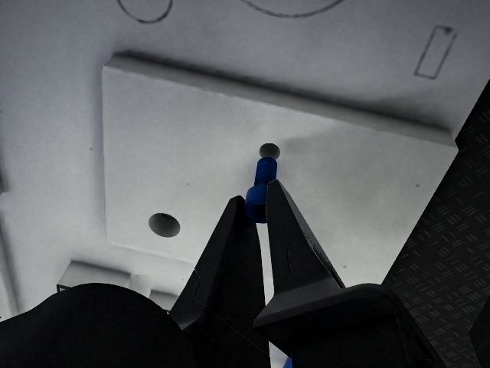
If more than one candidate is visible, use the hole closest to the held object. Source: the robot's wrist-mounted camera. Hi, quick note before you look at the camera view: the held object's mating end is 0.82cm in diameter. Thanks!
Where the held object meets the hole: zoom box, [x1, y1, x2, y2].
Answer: [210, 110, 320, 220]
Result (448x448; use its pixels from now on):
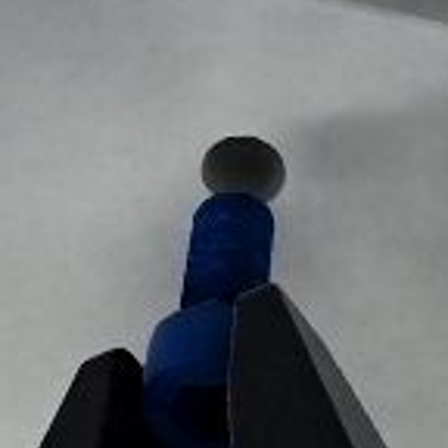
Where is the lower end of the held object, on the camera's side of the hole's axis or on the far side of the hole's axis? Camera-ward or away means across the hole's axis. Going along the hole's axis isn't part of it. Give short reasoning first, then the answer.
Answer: Leading end at (234, 220), hole at (243, 172)
Gap along the axis ≈ 12.8 mm
Pushed straight in, it lands at (245, 153)
Its miss has a component of 19.4 px towards the camera
Scale that way ≈ 7.83 px/mm
Offset = 19.4 / 7.83 = 2.5 mm
Final answer: Camera's side
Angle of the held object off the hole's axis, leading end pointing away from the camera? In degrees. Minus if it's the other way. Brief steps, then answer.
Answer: Leading end at (234, 220)
20 mm back along its center line: (217, 352)
If it were straight, that would be at (212, 342)
The difference has a component of 9.1 px away from the camera
At about 8.38 px/mm, that's 9.1 / 8.38 = 1.1 mm
Its tail end leans asin(1.1 / 20) = 3° that way, so its leading end points towards the camera
Final answer: -3
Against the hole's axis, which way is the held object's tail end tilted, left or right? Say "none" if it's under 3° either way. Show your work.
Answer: Leading end at (234, 220)
20 mm back along its center line: (217, 352)
If it were straight, that would be at (212, 342)
The difference has a component of 6.3 px right
At about 10.78 px/mm, that's 6.3 / 10.78 = 0.6 mm
Its tail end leans asin(0.6 / 20) = 2° that way, so its leading end points left
Final answer: none
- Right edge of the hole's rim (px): (284, 179)
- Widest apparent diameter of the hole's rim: 83 px
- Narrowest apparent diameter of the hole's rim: 69 px
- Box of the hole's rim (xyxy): [202, 137, 285, 206]
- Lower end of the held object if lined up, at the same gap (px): (231, 240)
